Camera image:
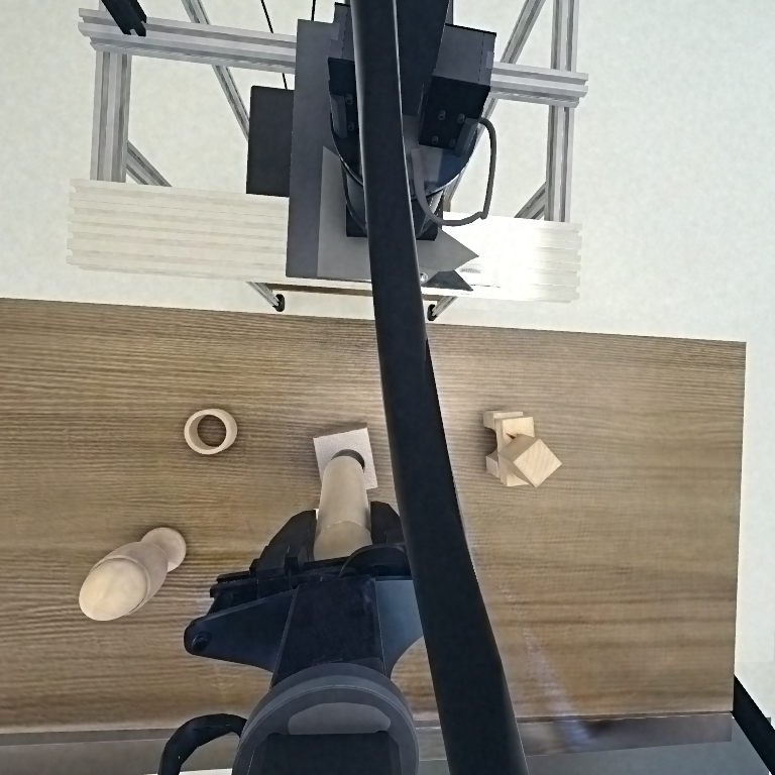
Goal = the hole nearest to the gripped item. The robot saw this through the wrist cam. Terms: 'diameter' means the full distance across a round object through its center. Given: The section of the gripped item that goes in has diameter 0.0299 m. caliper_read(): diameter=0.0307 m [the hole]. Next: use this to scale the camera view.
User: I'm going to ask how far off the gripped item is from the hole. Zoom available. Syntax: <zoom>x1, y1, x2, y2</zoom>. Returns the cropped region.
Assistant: <zoom>250, 410, 400, 560</zoom>
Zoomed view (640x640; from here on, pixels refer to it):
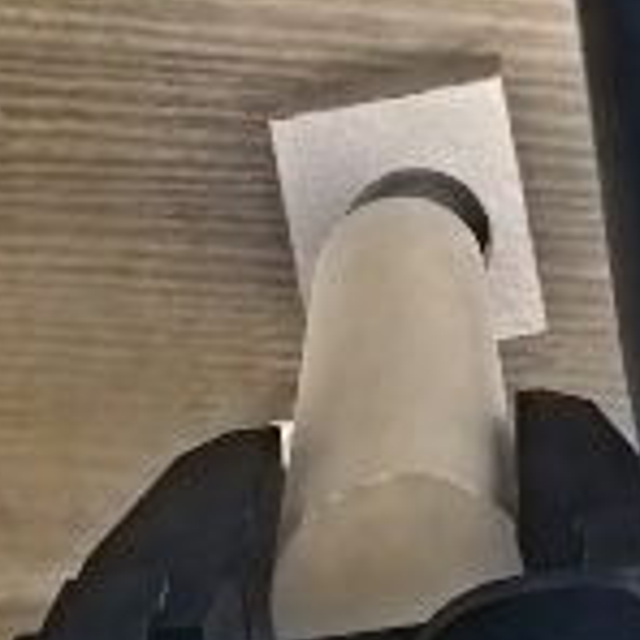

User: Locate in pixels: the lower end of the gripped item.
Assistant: (399,276)

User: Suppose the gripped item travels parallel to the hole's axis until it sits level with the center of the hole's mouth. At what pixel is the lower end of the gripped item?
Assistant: (409,232)

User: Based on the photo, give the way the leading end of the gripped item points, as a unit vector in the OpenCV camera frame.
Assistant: [-0.14, -0.14, 0.98]

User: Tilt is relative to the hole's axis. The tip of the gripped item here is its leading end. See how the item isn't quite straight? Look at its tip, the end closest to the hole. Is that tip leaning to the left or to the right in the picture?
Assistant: Left

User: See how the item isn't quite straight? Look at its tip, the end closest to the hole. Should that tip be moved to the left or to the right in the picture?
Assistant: Right

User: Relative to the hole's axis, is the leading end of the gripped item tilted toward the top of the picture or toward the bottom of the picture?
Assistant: Up

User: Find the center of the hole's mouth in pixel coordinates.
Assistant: (416,243)

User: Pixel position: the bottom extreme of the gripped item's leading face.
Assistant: (399,355)

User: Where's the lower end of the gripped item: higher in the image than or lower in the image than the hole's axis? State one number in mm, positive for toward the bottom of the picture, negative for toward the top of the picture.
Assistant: -2.3

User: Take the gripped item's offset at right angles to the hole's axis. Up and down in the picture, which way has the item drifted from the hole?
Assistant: Up

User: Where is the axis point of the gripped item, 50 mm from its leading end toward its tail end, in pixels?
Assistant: (400,417)
